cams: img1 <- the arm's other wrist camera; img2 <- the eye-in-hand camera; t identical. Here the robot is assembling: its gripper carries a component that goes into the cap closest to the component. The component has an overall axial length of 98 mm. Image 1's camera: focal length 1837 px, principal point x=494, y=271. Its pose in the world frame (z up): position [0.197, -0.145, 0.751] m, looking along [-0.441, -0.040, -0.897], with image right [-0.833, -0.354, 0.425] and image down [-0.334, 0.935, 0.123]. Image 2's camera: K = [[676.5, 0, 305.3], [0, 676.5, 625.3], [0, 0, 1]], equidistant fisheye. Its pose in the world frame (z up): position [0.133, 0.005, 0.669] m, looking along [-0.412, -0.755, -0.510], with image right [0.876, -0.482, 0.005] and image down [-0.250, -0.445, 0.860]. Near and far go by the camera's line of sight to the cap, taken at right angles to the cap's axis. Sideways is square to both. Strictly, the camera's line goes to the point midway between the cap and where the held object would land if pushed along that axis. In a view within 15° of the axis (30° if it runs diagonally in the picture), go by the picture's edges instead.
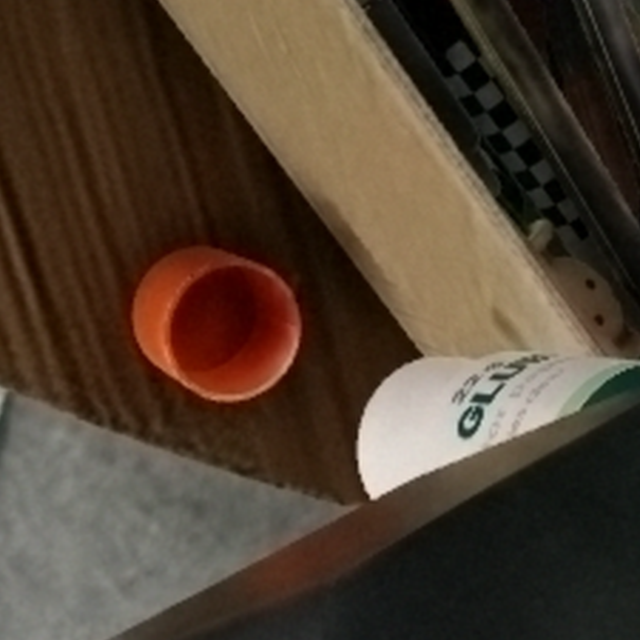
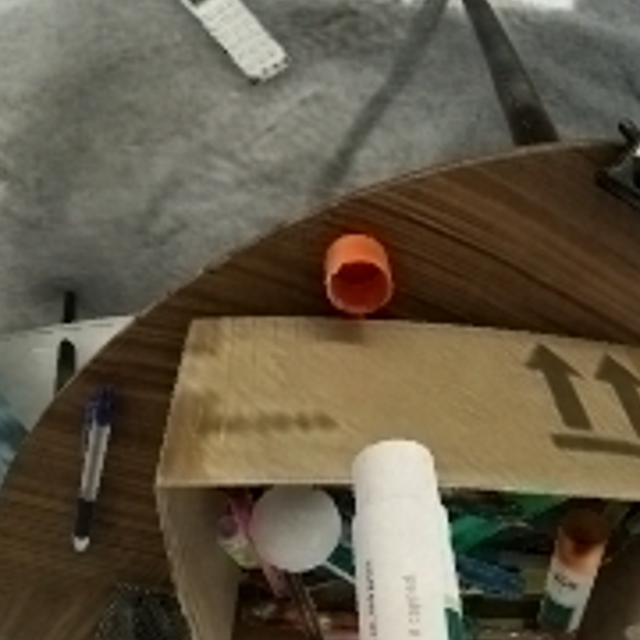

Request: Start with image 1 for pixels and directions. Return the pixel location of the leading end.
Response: x=436, y=445
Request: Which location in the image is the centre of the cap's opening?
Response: x=233, y=330
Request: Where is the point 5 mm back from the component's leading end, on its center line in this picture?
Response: x=454, y=448
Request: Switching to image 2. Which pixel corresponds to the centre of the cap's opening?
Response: x=359, y=287
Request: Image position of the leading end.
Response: x=392, y=464
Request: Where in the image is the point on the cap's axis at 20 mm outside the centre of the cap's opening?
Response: x=362, y=314
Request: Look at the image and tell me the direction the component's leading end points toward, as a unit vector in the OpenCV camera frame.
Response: [-0.04, -0.92, 0.38]
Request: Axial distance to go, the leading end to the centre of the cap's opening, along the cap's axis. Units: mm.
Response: 103.8 mm
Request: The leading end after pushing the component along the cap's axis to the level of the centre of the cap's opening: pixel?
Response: x=368, y=282
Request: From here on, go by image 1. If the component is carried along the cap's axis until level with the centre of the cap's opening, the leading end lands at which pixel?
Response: x=212, y=327
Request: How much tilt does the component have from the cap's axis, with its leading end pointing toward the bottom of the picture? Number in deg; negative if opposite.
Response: 8
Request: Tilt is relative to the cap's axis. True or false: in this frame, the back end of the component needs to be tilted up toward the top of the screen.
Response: False
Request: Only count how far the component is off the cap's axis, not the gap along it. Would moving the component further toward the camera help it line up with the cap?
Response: No
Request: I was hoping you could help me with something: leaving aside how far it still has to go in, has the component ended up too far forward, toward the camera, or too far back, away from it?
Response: forward
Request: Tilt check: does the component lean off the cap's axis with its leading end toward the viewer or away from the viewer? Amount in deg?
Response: 1 degree toward
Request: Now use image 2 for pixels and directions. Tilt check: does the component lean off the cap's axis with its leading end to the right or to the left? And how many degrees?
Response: 0 degrees
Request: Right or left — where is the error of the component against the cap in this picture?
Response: Right
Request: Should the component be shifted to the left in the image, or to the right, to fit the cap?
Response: It should be shifted to the left.
